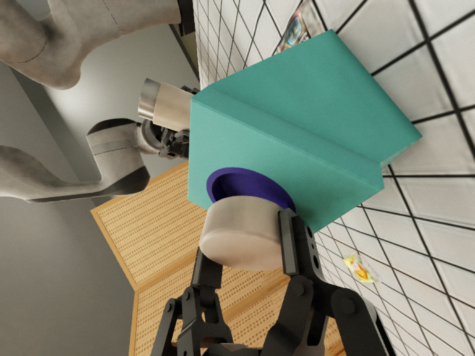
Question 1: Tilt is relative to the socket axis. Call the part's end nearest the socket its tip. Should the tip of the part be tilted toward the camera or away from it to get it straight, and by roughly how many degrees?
Toward the camera, 4°

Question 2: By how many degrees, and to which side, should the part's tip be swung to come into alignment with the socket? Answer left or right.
15 degrees, right

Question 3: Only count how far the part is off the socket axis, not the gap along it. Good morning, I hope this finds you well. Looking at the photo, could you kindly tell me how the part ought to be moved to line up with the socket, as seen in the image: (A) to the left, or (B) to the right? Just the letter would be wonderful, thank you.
A
